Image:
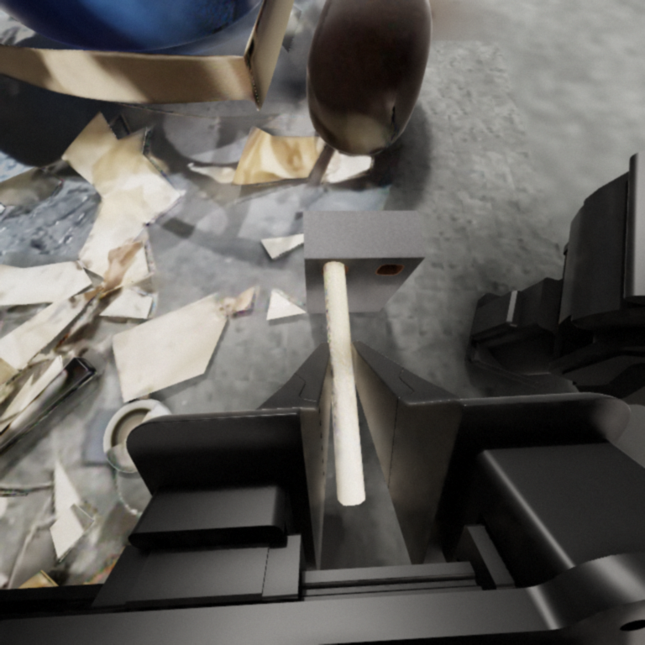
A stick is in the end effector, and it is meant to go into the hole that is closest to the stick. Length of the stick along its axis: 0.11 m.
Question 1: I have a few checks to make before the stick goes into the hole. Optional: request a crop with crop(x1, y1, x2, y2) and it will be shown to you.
crop(280, 230, 380, 330)
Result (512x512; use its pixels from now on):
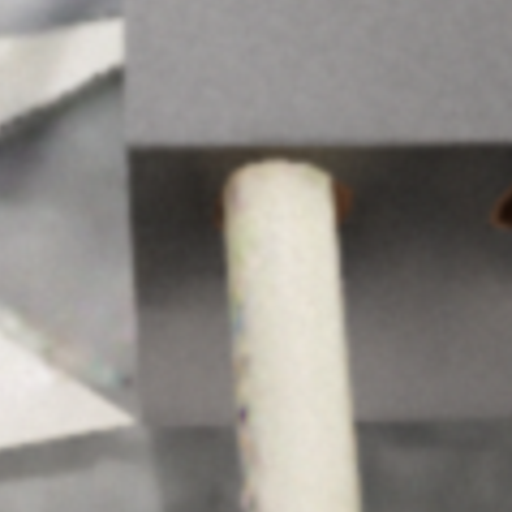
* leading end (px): (275, 178)
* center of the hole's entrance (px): (282, 208)
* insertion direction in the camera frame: [-0.04, -0.96, 0.28]
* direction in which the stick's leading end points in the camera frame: [-0.05, -0.96, 0.27]
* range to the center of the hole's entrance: 13.6 cm

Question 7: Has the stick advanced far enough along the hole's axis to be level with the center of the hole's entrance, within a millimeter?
yes
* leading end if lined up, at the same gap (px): (282, 209)
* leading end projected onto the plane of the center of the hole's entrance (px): (275, 177)

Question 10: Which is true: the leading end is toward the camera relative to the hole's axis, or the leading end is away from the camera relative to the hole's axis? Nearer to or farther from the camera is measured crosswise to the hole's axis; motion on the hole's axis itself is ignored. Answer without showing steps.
toward
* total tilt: 1°
